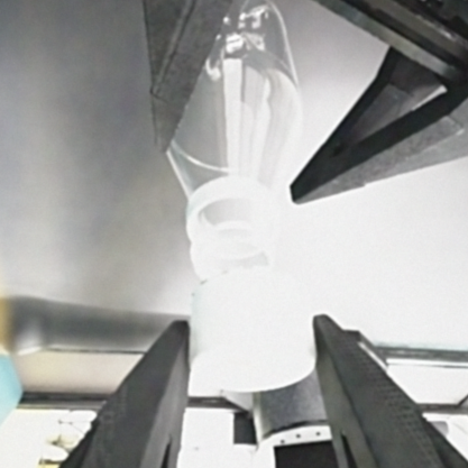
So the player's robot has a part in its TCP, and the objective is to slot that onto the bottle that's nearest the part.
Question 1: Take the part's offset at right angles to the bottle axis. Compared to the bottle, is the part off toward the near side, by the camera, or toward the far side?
Toward the near side, 9.5 mm.
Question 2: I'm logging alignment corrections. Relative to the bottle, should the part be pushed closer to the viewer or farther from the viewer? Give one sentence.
It should be pushed farther from the viewer.
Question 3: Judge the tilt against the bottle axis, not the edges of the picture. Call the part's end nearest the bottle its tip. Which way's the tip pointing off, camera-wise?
Toward the camera.
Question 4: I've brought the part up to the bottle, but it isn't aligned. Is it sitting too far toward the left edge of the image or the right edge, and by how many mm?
The right edge, 4.2 mm
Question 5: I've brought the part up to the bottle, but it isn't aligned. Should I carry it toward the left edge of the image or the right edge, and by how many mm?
The left edge, 4.2 mm
